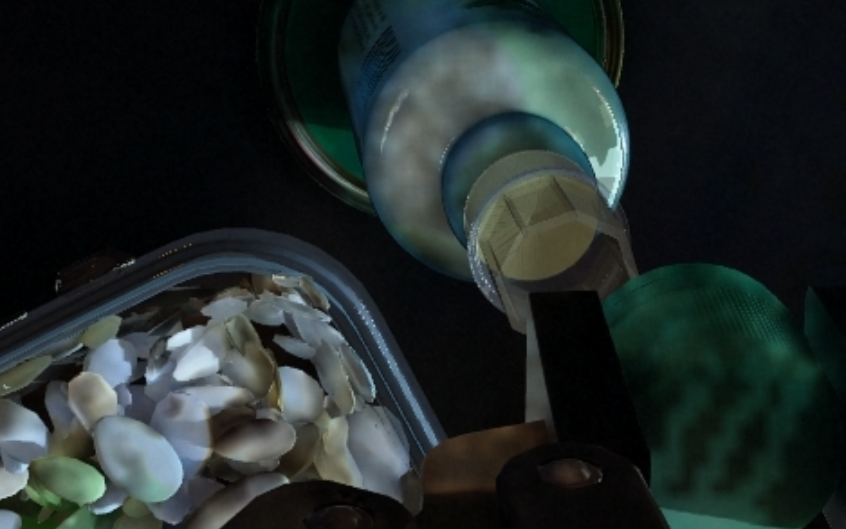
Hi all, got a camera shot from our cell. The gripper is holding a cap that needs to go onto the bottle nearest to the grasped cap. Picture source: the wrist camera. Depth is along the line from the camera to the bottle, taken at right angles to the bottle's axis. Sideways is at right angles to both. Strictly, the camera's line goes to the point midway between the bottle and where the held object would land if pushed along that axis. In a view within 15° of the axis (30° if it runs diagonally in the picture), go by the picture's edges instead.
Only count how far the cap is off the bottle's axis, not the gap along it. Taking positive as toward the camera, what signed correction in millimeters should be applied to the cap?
-3.9 mm

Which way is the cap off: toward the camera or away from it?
Toward the camera, 3.9 mm.

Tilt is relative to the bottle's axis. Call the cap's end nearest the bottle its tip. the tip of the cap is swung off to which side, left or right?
right

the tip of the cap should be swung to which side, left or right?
left
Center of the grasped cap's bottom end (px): (686, 366)
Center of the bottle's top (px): (568, 281)
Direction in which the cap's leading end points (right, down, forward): [-0.03, -0.36, 0.93]
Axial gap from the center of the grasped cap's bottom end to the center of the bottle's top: 47.4 mm
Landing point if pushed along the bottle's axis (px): (597, 233)
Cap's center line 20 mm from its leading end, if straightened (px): (738, 445)
